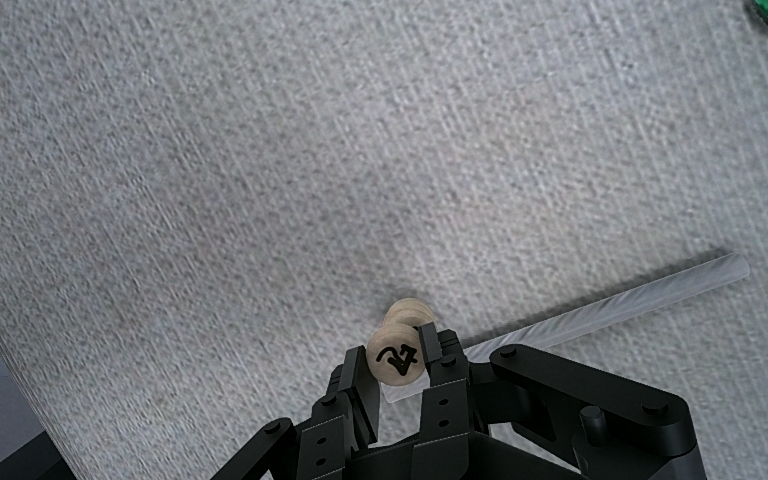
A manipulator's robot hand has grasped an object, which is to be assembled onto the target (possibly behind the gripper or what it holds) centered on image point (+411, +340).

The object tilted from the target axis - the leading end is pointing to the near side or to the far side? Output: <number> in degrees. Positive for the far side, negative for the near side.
-7

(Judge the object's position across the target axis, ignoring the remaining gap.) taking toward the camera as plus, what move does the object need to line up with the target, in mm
-2.7 mm

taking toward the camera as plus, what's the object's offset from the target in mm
+2.7 mm

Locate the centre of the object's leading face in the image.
(396, 348)

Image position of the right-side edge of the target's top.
(437, 340)

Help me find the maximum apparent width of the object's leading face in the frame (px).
57 px

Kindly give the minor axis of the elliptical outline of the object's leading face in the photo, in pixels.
51 px

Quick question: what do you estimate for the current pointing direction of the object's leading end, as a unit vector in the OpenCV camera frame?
[-0.01, -0.26, 0.97]

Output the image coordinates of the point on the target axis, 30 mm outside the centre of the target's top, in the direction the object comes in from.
(412, 367)

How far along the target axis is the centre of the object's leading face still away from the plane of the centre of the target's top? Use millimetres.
16.3 mm

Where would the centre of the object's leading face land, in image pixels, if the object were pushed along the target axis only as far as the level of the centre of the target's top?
(397, 335)

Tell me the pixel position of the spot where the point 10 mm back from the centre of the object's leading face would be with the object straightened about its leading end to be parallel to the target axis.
(396, 357)
